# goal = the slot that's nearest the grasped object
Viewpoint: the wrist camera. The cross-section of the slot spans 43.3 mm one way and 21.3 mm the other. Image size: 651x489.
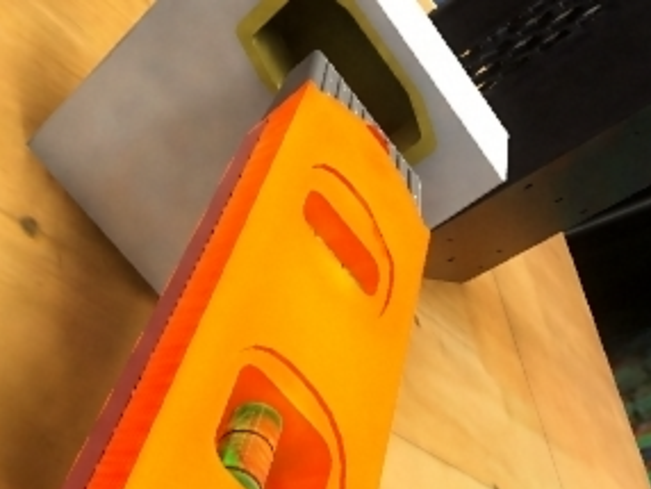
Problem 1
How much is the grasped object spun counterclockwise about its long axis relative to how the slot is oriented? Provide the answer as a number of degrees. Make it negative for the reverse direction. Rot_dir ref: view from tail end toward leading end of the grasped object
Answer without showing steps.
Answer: 0
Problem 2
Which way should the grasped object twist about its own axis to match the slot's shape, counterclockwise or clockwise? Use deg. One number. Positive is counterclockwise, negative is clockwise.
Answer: 0
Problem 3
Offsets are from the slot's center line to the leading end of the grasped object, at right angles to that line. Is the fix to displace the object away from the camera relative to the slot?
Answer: No
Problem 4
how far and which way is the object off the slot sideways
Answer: 7.3 mm right
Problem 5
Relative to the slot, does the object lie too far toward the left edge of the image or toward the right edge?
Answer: It lies too far toward the right edge.
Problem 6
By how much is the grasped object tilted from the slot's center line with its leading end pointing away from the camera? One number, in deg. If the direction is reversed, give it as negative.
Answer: -4
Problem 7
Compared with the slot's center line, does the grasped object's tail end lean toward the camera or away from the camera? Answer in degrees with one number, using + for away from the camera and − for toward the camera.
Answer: 4
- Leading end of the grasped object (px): (356, 127)
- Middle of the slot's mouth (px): (338, 86)
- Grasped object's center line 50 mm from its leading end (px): (318, 236)
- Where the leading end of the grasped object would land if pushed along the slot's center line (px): (360, 118)
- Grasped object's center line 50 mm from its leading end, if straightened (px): (323, 217)
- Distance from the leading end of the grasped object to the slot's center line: 8.8 mm
